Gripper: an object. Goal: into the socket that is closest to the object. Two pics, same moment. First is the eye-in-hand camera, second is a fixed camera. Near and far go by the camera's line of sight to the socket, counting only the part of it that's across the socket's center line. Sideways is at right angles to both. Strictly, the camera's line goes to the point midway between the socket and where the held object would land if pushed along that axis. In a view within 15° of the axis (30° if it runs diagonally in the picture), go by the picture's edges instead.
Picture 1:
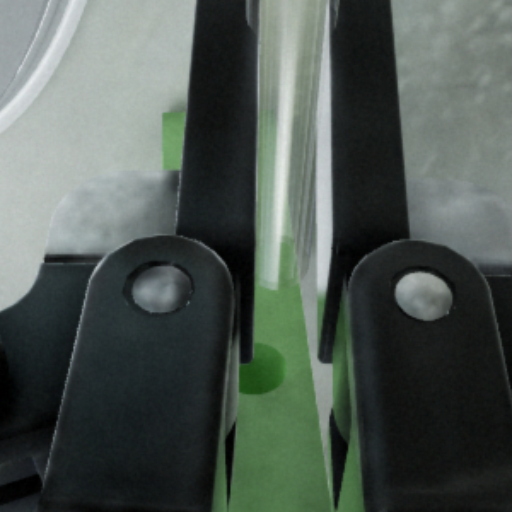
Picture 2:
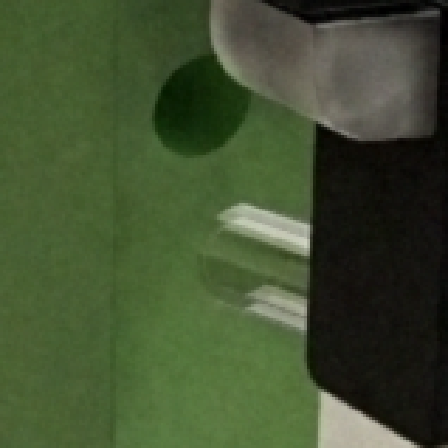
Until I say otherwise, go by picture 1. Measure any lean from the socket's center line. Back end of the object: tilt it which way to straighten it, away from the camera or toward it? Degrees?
Away from the camera, 15°
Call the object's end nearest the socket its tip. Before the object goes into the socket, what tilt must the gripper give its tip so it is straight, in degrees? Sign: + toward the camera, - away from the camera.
+15°
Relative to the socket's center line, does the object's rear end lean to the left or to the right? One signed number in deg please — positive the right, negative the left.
0
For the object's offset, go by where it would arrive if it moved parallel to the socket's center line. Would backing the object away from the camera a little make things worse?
Yes
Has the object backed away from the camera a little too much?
Yes
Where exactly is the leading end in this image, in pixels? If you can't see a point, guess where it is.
(276,262)
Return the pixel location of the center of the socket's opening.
(253,368)
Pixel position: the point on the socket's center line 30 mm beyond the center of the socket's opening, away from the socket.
(256,223)
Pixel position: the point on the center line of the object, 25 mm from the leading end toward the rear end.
(282,164)
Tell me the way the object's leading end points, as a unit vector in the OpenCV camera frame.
[-0.04, 0.56, 0.83]
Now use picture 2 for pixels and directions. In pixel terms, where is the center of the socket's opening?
(202,106)
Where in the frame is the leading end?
(243,255)
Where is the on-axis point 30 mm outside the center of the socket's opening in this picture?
(364,240)
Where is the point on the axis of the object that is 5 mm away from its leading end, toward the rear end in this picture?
(270,264)
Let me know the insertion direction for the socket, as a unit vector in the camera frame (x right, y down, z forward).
[-0.49, -0.47, 0.74]
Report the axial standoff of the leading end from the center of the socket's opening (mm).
15.2
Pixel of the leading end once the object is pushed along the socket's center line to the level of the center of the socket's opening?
(164,187)
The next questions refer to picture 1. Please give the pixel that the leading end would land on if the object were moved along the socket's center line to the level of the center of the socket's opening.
(274,330)
